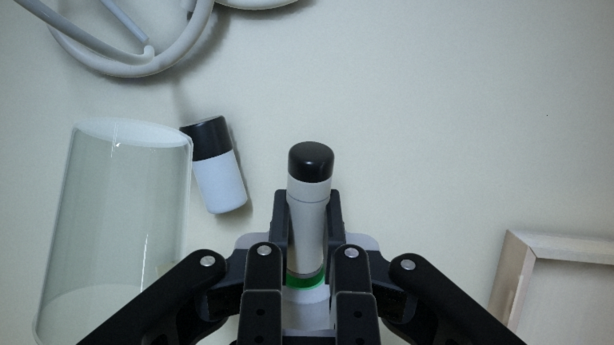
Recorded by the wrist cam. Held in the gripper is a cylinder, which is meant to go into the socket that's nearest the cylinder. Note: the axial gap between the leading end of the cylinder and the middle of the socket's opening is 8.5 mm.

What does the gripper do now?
Shift the cylinder 4.5 mm away from the viewer. Then guide it straight in.

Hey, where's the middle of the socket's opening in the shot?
(301, 271)

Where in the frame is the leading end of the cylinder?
(302, 264)

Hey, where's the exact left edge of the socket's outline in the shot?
(278, 269)

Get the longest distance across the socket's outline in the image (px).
45 px

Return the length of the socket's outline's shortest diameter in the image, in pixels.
32 px

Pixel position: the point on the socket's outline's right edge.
(323, 272)

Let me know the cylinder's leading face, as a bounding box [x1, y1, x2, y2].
[282, 250, 322, 279]

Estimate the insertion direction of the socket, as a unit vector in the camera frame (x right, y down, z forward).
[-0.06, 0.85, 0.52]

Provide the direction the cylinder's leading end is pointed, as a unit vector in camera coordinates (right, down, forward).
[-0.07, 0.84, 0.53]

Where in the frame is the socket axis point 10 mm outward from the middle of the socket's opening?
(302, 255)

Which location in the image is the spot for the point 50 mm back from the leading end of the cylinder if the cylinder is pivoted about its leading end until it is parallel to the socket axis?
(309, 171)

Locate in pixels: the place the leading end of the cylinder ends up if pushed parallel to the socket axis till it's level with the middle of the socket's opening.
(301, 278)
